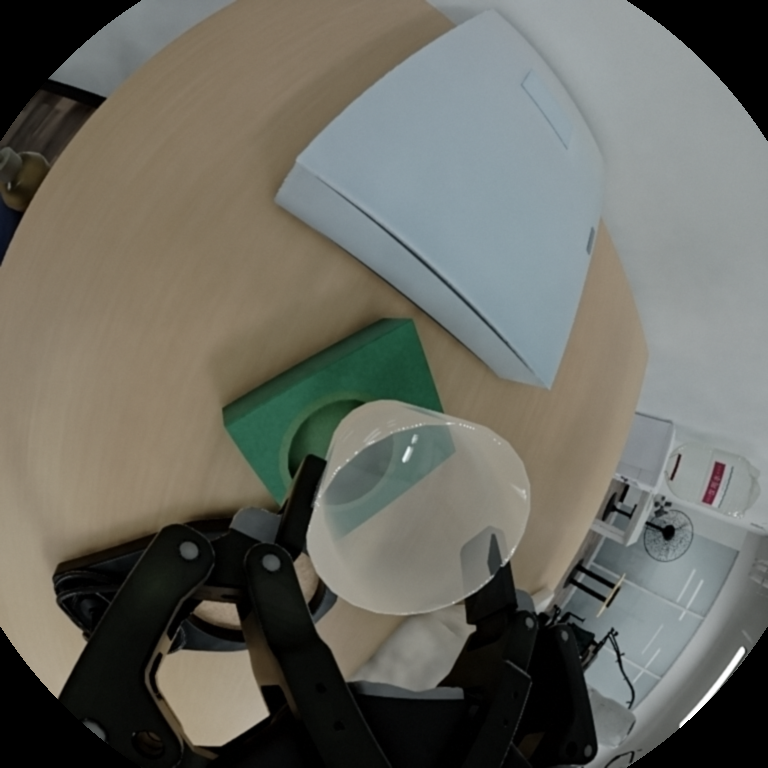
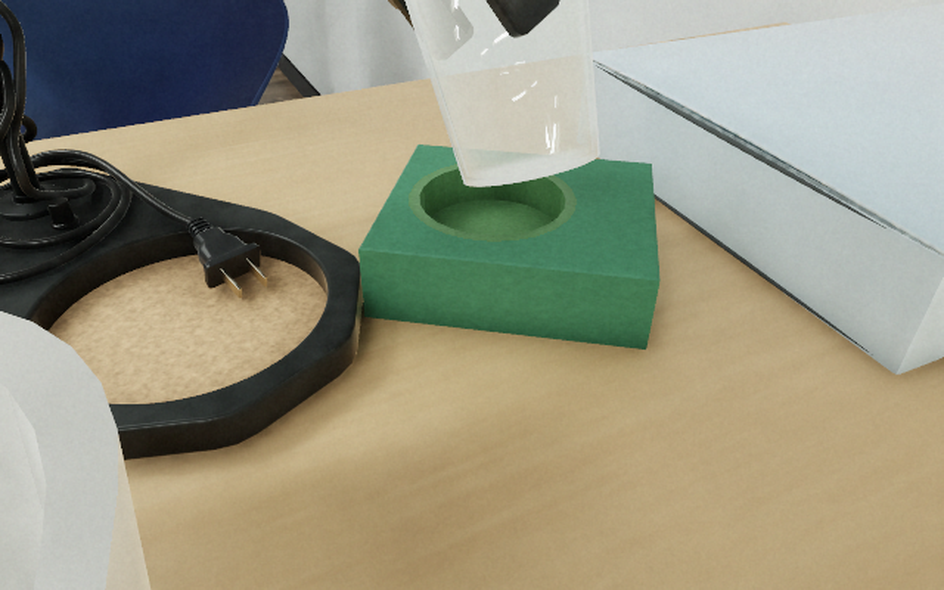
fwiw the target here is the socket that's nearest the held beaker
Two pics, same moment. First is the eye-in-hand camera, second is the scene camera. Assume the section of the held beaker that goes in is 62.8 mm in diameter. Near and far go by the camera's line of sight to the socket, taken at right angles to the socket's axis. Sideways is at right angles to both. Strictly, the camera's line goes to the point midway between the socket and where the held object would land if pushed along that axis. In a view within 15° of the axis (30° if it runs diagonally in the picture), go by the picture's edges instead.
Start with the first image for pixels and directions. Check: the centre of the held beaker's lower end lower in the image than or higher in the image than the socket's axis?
higher
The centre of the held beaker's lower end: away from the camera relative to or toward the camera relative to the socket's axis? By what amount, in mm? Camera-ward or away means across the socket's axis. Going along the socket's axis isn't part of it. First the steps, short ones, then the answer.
The first image: leading end at (385, 454), socket at (344, 455)
The second image: leading end at (530, 167), socket at (492, 197)
Let g be the gap along the axis, d the offset away from the first image's camera, and s the offset downward in the first image
s ≈ -14.9 mm
In the first image it looks 15.6 mm out along the axis: 0.55 g + 0.83 d + 0.06 s = 15.6
In the second image it looks 13.3 mm out along the axis: 0.88 g - 0.46 d - 0.09 s = 13.3
Solving: g = 17.8 mm, d = 8.1 mm
Final answer: away, 8.1 mm
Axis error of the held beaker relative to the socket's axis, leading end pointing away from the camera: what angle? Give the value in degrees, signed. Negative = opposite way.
19
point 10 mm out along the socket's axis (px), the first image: (351, 462)
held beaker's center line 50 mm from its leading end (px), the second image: (507, 48)
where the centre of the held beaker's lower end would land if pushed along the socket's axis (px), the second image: (528, 203)
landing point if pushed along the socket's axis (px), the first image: (369, 443)
